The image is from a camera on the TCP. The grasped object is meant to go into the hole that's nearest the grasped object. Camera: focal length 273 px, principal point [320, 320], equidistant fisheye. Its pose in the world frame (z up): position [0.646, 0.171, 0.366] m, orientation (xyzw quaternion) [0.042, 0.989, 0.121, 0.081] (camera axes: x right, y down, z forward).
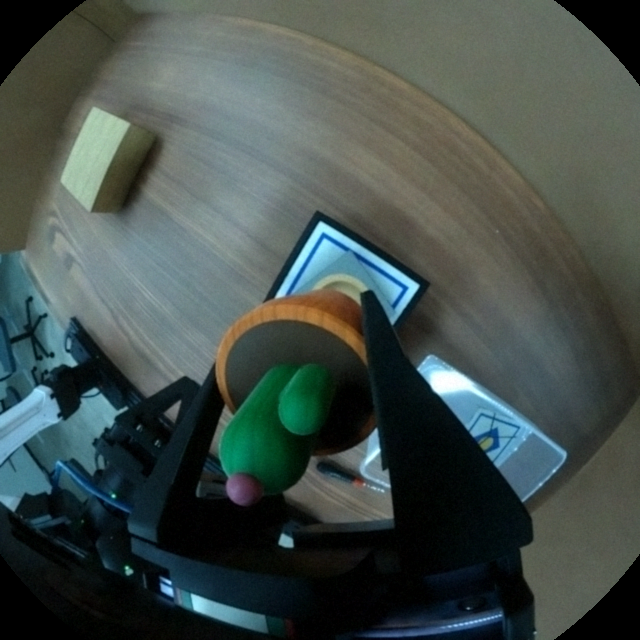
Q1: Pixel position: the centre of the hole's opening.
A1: [340, 307]
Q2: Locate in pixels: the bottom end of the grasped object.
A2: [326, 332]
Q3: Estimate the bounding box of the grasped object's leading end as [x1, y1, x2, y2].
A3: [284, 288, 371, 371]
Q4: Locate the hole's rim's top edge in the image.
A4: [340, 280]
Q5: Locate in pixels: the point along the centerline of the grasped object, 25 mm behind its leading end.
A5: [315, 353]
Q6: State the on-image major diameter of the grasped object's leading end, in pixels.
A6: 88
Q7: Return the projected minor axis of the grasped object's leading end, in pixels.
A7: 81
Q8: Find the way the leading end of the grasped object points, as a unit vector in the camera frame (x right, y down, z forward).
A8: [0.20, -0.31, 0.93]
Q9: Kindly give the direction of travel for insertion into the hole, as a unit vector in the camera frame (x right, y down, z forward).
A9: [0.15, -0.25, 0.96]
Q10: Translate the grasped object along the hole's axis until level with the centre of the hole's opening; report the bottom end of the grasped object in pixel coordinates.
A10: [343, 293]
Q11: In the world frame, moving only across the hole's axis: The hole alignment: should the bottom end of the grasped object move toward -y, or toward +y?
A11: +y
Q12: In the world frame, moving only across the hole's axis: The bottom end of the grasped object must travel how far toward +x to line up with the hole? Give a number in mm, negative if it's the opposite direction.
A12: 4.4
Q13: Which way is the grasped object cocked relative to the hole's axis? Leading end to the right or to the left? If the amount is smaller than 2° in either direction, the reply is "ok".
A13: right
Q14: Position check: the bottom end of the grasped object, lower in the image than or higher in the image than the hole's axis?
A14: higher
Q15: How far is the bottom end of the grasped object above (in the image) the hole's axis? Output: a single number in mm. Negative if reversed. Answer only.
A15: 13.4
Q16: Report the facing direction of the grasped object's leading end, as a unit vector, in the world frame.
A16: [-0.06, -0.07, -1.00]
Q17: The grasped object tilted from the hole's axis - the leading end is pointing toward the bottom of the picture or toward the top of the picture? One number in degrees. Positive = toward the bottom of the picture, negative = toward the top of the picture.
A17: -4
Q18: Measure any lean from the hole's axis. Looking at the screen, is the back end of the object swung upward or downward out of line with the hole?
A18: downward
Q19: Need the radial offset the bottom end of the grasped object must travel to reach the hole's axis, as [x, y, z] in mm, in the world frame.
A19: [4.4, 13.0, 0.0]
